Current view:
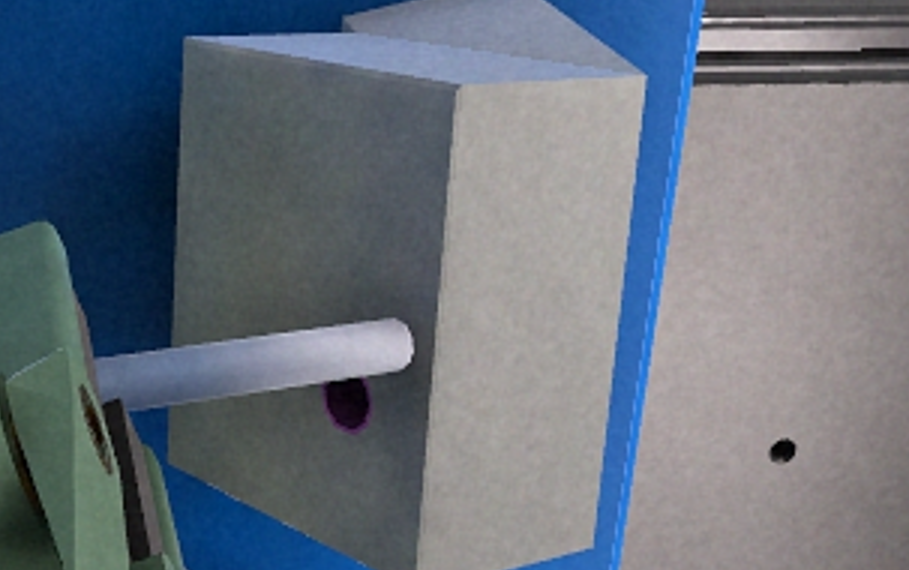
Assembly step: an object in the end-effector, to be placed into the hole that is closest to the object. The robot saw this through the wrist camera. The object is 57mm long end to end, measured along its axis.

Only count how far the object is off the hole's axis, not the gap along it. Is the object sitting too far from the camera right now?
No
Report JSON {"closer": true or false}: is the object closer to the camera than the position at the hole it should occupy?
{"closer": true}
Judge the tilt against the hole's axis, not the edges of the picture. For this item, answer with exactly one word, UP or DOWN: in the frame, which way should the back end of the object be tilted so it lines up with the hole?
DOWN
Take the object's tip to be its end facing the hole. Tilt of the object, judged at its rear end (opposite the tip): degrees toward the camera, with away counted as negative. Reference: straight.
-12°
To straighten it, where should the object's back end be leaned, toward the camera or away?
It should be leaned toward the camera.
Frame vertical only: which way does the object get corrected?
Toward the bottom
